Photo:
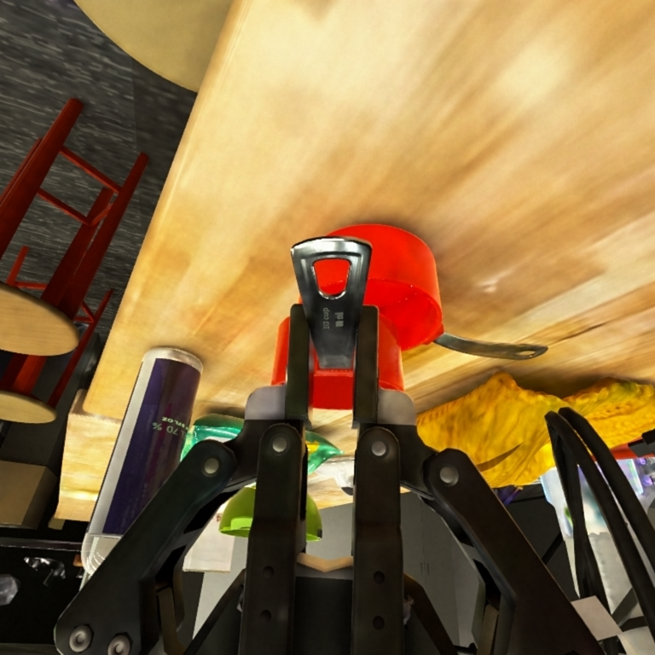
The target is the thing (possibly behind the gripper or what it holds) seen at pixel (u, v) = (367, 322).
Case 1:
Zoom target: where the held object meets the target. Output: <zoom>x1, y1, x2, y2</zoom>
<zoom>130, 90, 520, 480</zoom>
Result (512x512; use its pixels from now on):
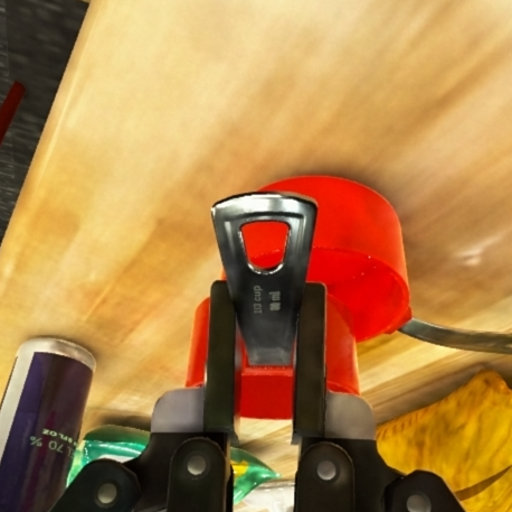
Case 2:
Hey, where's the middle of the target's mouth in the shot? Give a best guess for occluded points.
(312, 305)
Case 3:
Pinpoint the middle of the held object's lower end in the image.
(273, 316)
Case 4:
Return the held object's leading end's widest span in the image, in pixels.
157
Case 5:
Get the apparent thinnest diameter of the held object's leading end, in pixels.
63
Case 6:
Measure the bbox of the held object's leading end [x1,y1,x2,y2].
[195, 280, 351, 344]
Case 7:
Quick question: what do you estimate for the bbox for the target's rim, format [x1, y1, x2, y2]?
[222, 250, 404, 346]
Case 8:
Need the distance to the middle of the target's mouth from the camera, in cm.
20.6 cm
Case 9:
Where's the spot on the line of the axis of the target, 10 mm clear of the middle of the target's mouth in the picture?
(311, 328)
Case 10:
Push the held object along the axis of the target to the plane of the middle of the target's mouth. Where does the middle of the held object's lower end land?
(273, 304)
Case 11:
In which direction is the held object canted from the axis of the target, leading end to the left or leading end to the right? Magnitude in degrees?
1 degree left
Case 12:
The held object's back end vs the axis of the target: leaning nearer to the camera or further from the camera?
further
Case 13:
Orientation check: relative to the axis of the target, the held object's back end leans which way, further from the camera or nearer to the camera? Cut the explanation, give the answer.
further
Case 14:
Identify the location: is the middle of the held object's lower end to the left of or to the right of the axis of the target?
left
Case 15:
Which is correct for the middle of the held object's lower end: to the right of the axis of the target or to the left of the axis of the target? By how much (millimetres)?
15 mm left
